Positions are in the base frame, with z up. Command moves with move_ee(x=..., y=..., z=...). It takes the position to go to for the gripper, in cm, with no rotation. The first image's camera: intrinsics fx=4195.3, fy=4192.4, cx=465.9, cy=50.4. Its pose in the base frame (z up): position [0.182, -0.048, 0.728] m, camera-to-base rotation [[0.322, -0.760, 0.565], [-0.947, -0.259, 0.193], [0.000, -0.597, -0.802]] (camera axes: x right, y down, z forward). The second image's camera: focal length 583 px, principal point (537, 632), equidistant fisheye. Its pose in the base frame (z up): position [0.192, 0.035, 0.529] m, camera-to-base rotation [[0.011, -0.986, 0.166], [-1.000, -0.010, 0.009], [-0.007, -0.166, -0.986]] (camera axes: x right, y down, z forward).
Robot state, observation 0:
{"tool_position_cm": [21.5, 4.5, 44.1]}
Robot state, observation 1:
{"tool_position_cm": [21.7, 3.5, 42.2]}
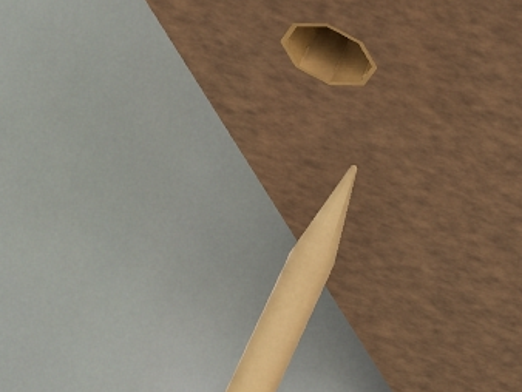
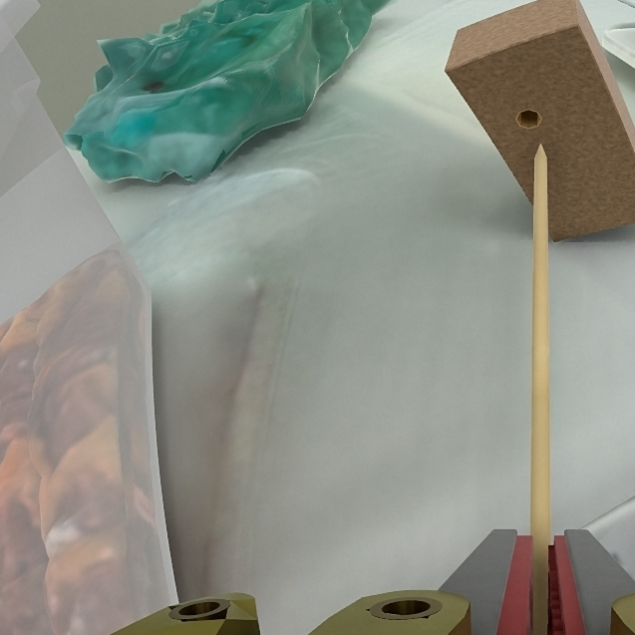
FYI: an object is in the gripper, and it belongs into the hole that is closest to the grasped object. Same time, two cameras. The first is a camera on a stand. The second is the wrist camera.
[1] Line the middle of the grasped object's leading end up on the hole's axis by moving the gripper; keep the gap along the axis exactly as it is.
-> move_ee(x=21.7, y=3.9, z=43.1)
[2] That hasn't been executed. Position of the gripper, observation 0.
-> [21.5, 4.5, 44.1]
